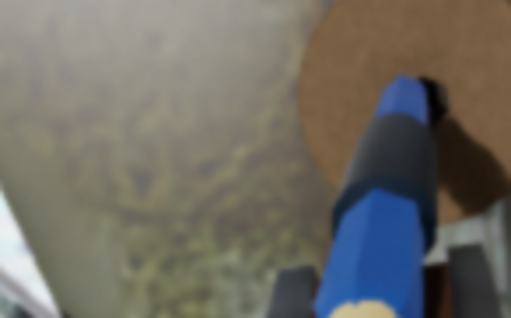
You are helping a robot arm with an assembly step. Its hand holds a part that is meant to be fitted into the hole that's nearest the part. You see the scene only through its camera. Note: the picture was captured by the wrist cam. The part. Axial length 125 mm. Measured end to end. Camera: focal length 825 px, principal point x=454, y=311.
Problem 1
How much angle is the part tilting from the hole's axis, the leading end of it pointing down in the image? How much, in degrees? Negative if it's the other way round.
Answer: -7

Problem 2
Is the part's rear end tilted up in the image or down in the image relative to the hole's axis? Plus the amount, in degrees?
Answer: 7° down

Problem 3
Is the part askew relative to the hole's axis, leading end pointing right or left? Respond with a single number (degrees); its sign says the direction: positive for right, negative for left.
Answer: +5

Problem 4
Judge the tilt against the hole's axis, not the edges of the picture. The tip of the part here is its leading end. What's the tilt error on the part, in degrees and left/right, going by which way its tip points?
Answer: 5° right

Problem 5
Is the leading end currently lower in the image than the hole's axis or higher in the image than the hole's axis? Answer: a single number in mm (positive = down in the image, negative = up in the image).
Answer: -1

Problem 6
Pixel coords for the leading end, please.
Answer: x=405, y=98

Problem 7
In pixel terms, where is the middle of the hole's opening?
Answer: x=425, y=102

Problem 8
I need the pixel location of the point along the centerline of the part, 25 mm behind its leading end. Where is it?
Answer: x=401, y=124

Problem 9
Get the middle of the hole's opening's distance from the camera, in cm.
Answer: 17.3 cm

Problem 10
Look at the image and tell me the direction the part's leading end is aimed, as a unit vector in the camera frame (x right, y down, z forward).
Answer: [-0.03, -0.41, 0.91]

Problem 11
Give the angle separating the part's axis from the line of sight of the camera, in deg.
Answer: 10

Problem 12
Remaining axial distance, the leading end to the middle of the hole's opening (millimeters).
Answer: Can't tell exactly when looking along the axis: roughly 0 to 8 mm. A side view would help.

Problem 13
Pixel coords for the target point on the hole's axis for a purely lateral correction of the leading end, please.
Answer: x=426, y=103

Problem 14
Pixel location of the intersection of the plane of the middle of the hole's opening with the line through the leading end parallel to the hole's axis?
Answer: x=404, y=97
